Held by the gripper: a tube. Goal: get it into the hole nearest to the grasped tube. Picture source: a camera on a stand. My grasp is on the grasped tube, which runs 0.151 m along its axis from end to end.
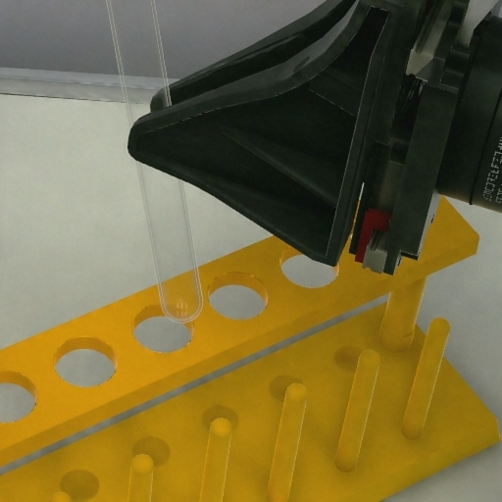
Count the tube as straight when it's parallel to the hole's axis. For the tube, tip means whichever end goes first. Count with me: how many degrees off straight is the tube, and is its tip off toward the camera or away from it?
11 degrees, toward the camera.
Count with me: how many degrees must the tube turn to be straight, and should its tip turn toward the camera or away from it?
11 degrees, away from the camera.
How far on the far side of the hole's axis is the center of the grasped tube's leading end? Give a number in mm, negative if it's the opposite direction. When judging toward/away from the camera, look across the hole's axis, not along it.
-3
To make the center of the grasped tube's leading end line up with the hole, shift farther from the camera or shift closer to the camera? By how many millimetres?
3 mm farther
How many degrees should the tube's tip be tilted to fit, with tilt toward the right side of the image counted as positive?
-12°
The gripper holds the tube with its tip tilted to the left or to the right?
The tip is tilted to the right.
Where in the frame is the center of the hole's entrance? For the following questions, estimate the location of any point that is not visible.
(163, 327)
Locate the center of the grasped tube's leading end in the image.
(184, 318)
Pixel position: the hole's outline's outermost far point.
(165, 303)
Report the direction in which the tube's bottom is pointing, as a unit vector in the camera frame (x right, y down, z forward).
[0.11, 0.79, 0.60]
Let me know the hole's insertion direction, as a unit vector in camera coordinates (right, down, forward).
[-0.10, 0.65, 0.75]
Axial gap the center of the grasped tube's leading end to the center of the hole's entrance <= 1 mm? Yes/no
No
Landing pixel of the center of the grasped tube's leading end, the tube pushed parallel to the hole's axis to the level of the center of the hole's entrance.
(182, 335)
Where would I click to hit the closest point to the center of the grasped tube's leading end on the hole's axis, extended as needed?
(164, 310)
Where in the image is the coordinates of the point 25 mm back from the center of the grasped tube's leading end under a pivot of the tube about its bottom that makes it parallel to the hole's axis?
(189, 272)
